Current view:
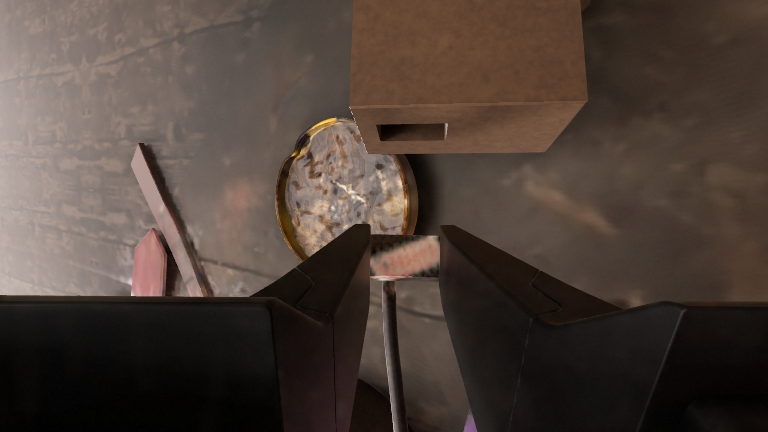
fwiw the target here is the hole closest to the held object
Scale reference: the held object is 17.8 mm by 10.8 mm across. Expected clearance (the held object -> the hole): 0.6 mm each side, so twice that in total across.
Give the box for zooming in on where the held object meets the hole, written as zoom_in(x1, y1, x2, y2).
zoom_in(200, 12, 620, 432)
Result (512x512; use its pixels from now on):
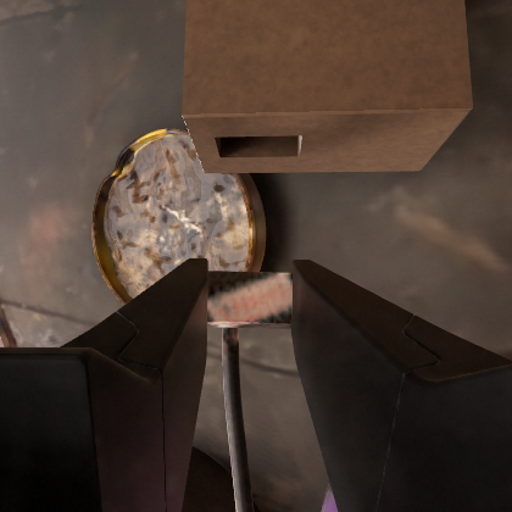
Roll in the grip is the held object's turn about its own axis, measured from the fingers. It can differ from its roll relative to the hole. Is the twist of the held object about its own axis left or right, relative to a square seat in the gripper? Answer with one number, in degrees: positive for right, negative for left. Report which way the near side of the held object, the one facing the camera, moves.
-7
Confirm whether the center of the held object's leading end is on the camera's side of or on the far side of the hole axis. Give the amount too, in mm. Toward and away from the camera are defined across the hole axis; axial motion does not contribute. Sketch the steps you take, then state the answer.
Leading end at (249, 276), hole at (258, 147)
Gap along the axis ≈ 30.0 mm
Pushed straight in, it lands at (250, 143)
Its miss has a component of 3.9 px towards the camera
Scale that way ≈ 1.75 px/mm
Offset = 3.9 / 1.75 = 2.2 mm
=> 2.2 mm to the camera's side
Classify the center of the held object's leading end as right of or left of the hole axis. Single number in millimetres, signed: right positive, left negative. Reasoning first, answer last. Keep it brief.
Leading end at (249, 276), hole at (258, 147)
Gap along the axis ≈ 30.0 mm
Pushed straight in, it lands at (250, 143)
Its miss has a component of 7.9 px left
Scale that way ≈ 4.45 px/mm
Offset = 7.9 / 4.45 = 1.8 mm
=> -1.8
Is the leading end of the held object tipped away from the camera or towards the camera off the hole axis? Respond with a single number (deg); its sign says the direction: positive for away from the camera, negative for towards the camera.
4
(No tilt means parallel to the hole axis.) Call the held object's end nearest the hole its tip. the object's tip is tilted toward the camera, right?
no
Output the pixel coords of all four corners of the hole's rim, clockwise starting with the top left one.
(214, 137), (302, 135), (299, 156), (219, 157)
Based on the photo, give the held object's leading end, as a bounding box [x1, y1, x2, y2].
[204, 270, 292, 282]
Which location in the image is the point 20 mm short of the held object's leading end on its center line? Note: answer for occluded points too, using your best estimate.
(246, 373)
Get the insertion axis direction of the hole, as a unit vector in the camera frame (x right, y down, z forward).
[0.02, -0.98, 0.19]
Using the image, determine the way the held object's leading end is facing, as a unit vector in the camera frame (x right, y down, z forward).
[0.04, -0.97, 0.26]
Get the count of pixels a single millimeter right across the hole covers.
4.4
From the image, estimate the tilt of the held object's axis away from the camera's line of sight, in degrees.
78
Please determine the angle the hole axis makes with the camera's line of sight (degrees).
67
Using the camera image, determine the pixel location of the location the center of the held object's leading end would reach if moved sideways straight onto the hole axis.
(257, 278)
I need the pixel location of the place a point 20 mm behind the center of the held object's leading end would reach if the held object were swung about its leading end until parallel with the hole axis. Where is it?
(247, 373)
